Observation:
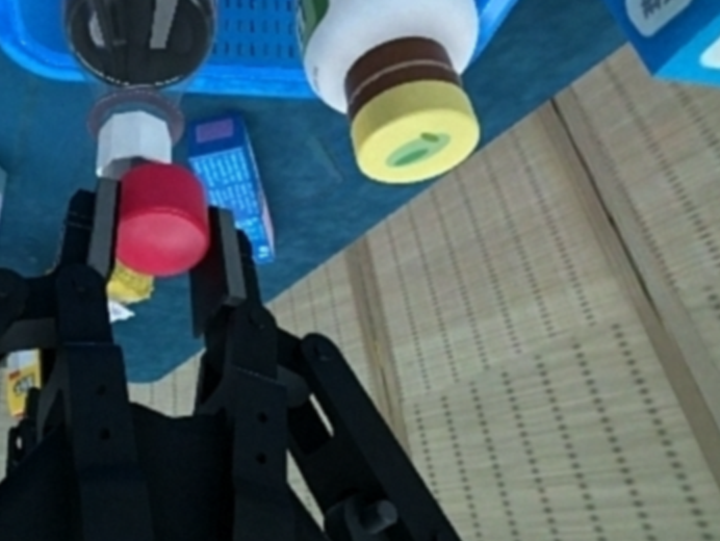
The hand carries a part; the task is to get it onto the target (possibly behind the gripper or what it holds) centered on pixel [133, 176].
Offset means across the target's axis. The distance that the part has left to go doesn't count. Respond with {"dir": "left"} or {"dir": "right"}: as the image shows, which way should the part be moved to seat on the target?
{"dir": "left"}
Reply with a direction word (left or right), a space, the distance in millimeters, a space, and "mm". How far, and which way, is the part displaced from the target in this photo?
right 8.4 mm
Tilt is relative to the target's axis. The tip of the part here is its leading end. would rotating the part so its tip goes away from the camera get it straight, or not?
no
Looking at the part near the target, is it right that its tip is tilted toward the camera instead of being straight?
No
